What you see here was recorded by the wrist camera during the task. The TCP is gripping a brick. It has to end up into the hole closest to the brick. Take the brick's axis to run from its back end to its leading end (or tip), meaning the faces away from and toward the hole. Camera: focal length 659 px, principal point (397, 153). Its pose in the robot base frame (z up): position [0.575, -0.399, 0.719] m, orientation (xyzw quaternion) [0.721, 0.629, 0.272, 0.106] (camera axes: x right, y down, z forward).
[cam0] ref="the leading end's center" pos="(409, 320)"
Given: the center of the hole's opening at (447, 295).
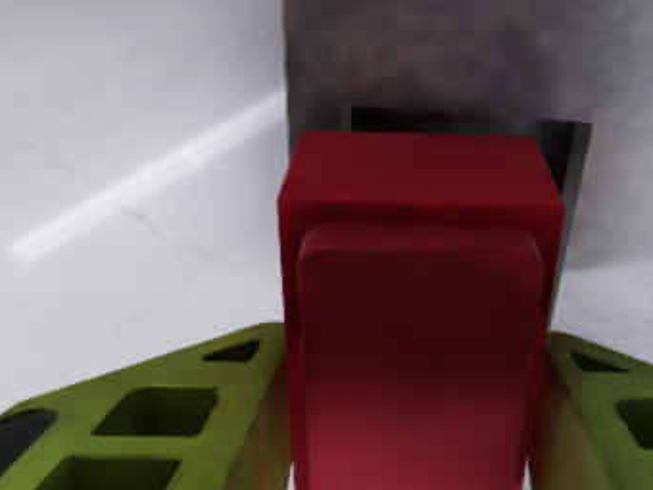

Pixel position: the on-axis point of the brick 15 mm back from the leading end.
(411, 393)

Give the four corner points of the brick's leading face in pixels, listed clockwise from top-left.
(300, 129), (534, 135), (493, 466), (313, 462)

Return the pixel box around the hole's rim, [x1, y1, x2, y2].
[340, 104, 593, 437]

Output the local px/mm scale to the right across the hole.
5.9

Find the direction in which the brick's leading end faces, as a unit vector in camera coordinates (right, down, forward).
[0.00, -0.43, 0.90]

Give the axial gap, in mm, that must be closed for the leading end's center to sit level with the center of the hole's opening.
9 mm

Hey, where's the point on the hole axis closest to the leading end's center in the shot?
(446, 334)

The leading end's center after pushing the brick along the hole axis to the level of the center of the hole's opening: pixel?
(413, 282)

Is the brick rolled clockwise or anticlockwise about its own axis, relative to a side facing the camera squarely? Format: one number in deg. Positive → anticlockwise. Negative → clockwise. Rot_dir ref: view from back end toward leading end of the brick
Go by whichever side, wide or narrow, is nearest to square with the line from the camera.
-3

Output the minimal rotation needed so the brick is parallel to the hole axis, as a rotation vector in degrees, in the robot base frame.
[5, 4, 2]

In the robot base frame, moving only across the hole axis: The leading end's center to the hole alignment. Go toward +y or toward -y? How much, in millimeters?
5 mm +y

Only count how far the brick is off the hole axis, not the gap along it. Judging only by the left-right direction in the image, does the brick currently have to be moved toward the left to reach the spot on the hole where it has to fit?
No

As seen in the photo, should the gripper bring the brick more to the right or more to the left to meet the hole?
It should bring it more to the right.

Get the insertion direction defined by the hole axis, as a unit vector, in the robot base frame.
[0.04, 0.33, -0.94]

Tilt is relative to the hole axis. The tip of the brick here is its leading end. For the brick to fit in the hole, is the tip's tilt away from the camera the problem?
Yes

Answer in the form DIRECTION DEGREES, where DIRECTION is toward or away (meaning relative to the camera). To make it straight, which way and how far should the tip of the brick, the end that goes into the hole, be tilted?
toward 4

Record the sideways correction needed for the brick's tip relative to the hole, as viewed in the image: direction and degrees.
Right, 4°

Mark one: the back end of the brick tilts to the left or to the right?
right

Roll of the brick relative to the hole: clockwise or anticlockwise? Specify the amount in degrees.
1° anticlockwise

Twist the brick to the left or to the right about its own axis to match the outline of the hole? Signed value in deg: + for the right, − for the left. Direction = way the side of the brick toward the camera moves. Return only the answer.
1

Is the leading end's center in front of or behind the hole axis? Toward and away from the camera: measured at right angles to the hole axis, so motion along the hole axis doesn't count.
in front

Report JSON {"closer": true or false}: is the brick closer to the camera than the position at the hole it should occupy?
{"closer": true}

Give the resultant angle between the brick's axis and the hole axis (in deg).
6
